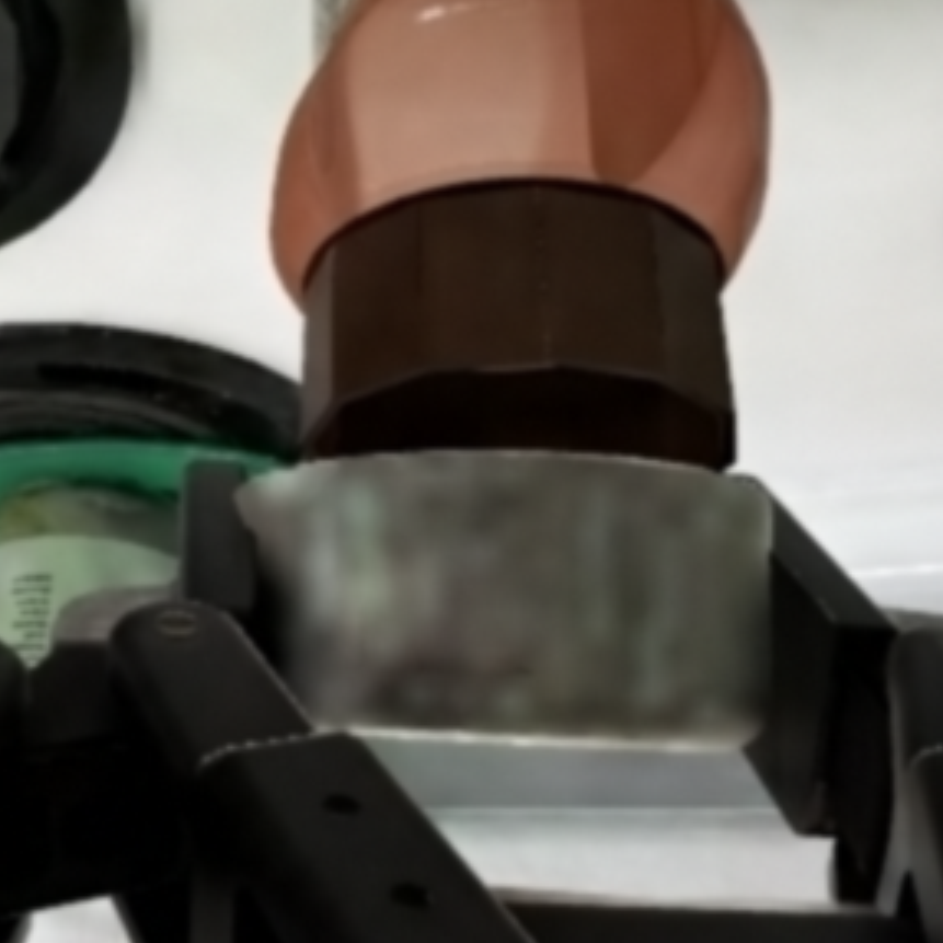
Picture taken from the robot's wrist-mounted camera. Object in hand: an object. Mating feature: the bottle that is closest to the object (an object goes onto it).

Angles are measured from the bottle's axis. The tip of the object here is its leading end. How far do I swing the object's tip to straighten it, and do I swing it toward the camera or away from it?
12°, away from the camera
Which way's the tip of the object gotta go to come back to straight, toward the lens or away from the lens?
Away
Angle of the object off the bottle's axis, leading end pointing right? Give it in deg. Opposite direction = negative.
0
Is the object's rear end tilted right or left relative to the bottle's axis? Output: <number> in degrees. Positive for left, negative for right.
0
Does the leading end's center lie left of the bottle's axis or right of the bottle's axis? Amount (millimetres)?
left, 2.8 mm
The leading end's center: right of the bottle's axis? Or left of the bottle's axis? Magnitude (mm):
left, 2.8 mm
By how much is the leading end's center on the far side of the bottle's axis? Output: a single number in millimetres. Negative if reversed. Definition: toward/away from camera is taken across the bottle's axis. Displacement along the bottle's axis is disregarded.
-7.8
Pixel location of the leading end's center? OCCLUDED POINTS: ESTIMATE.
(489, 502)
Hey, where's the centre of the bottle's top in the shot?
(514, 454)
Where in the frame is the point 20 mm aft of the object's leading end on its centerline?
(494, 697)
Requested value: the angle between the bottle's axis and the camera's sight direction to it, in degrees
67 deg
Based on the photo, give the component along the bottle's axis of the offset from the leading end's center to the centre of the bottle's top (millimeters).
8.9 mm
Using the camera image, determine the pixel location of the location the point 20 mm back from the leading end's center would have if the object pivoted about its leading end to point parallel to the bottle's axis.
(495, 691)
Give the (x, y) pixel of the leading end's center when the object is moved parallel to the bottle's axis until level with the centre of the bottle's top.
(486, 425)
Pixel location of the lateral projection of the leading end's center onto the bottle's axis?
(517, 528)
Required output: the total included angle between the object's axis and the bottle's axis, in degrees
12 deg
